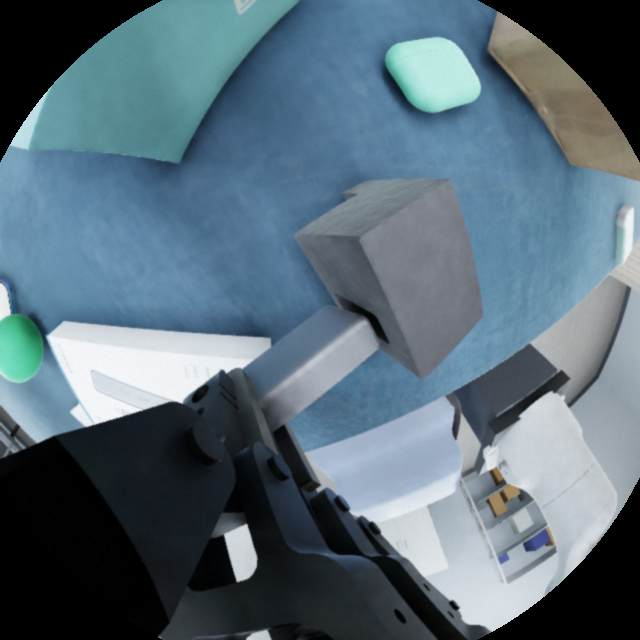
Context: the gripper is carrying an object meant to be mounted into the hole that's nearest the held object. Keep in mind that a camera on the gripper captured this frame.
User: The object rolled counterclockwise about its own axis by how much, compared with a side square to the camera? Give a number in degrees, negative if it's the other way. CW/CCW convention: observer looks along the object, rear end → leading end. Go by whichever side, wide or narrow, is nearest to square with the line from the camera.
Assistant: -27
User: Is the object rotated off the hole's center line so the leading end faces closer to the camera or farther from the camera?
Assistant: farther
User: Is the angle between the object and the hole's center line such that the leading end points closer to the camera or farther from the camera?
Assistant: farther
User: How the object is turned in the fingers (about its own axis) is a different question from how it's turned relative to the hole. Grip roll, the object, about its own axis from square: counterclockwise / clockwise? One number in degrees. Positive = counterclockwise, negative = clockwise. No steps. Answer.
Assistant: 7
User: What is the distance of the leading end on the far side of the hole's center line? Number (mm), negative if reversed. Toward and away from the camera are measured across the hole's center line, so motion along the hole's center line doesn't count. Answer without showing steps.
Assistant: -0.1
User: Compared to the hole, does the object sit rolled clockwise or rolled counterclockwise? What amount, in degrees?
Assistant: 7 degrees counterclockwise
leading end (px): (353, 321)
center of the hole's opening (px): (359, 316)
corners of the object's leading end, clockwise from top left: (328, 302), (368, 314), (384, 345), (343, 326)
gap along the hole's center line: 2.9 mm
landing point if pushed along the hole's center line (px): (360, 316)
